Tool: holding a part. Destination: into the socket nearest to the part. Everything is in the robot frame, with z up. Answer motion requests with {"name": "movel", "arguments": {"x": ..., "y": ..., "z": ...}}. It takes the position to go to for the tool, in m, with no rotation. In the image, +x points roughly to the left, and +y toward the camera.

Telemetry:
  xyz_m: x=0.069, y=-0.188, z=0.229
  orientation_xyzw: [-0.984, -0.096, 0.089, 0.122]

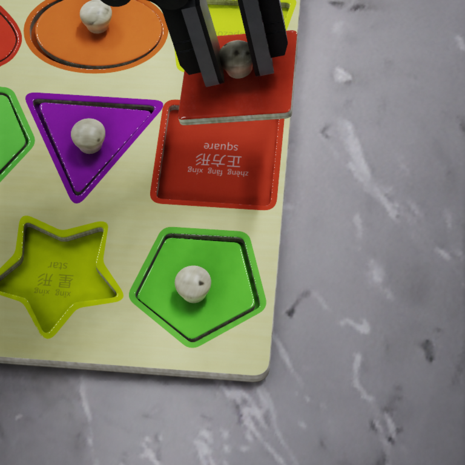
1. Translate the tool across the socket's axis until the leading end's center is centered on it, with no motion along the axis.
{"name": "movel", "arguments": {"x": 0.078, "y": -0.179, "z": 0.229}}
